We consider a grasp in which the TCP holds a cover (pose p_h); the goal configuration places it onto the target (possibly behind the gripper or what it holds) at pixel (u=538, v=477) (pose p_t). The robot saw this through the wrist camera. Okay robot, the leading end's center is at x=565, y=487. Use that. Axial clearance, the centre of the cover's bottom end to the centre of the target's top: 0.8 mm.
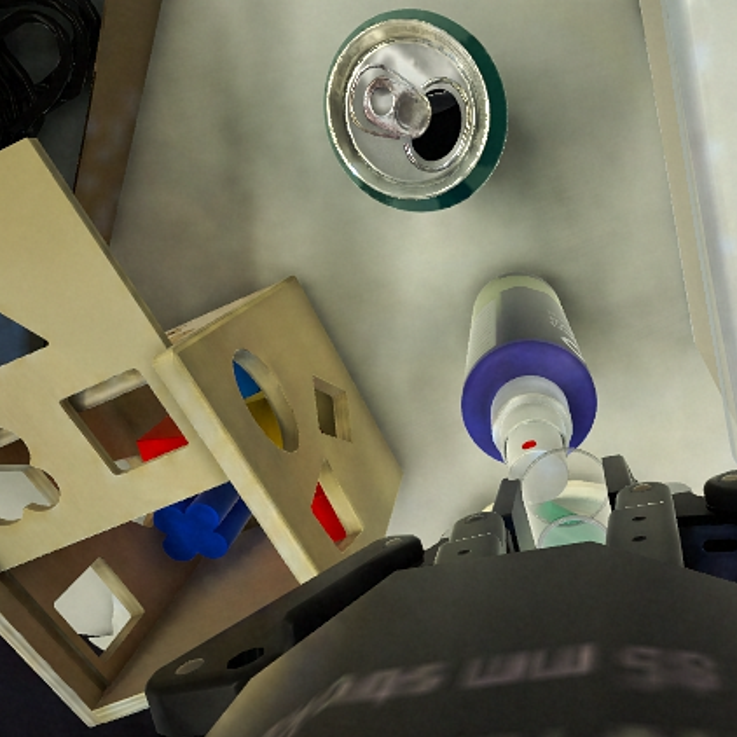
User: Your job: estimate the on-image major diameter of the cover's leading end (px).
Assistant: 89 px

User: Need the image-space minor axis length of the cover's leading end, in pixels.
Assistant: 78 px

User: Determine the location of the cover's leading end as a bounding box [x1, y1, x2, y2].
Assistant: [521, 447, 610, 525]

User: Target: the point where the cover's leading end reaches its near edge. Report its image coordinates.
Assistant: x=559, y=447

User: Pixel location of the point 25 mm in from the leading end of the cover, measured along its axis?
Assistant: x=573, y=535

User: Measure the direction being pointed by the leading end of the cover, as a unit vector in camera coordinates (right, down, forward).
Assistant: [0.01, -0.36, 0.93]

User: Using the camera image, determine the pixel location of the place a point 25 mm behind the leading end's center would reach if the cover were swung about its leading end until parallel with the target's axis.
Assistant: x=576, y=537

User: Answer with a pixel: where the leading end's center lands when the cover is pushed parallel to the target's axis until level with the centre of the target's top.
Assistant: x=565, y=486

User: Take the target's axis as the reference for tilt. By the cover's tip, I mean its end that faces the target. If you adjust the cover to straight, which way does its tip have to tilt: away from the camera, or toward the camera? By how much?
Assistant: Toward the camera, 1.8 degrees

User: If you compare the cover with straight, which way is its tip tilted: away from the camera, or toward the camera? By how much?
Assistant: Away from the camera, 1.8 degrees

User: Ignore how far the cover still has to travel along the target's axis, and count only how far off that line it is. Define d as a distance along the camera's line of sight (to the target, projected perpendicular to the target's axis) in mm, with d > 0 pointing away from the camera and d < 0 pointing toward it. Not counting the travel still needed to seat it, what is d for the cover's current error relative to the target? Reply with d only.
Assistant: 4.1

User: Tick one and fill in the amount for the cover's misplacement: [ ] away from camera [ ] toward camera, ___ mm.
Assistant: Away from camera, 4.1 mm

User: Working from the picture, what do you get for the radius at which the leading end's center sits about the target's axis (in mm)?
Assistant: 8.4 mm
